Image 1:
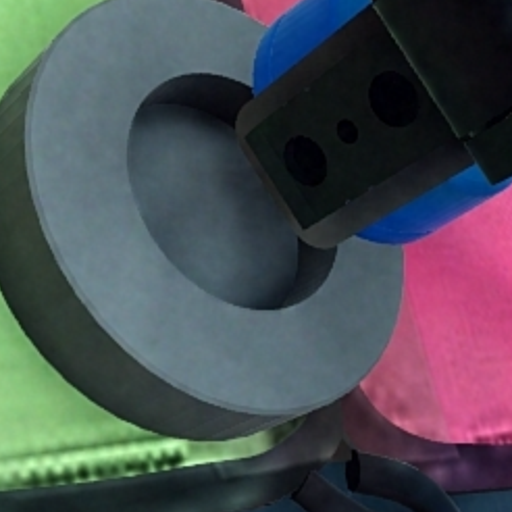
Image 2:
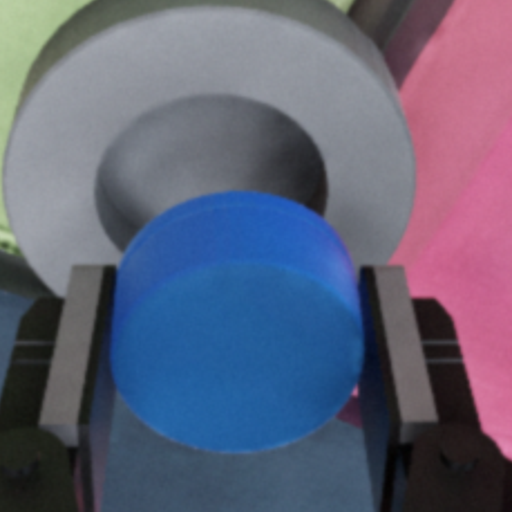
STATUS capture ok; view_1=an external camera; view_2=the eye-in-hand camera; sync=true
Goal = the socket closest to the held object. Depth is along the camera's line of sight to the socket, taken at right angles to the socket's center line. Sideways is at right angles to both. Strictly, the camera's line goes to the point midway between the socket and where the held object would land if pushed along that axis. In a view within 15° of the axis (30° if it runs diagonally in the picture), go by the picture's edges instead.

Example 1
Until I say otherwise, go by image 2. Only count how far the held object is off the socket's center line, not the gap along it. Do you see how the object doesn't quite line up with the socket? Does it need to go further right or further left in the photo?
It needs to go further left.
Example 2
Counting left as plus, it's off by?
-3.9 mm
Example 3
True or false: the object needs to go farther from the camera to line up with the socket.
False
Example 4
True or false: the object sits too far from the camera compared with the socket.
True
